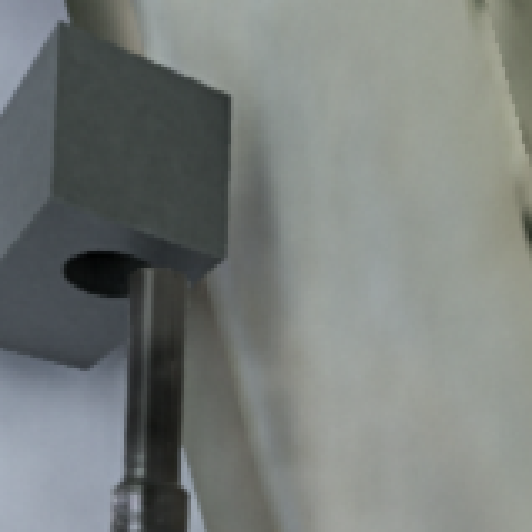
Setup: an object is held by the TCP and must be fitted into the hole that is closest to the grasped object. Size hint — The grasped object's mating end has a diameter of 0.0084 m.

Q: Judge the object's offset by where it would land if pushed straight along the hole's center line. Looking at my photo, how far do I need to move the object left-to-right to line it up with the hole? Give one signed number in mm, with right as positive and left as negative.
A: -7.1 mm

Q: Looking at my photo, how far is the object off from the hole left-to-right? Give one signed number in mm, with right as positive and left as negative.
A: +7.1 mm

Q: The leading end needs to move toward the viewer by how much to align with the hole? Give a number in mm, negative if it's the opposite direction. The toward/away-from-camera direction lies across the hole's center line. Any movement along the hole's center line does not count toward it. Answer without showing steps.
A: -6.3

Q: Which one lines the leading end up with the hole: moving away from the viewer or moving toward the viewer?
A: away

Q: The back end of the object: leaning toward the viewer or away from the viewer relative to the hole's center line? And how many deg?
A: away, 8°

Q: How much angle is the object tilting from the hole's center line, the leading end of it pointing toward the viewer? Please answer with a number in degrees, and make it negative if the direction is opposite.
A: 8
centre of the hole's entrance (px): [110, 275]
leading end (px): [159, 277]
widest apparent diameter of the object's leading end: 59 px
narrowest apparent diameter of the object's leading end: 20 px
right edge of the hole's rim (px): [157, 279]
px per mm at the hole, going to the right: 6.8
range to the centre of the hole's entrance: 16.7 cm
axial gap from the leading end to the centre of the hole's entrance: 2.9 mm
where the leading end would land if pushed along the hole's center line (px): [160, 257]
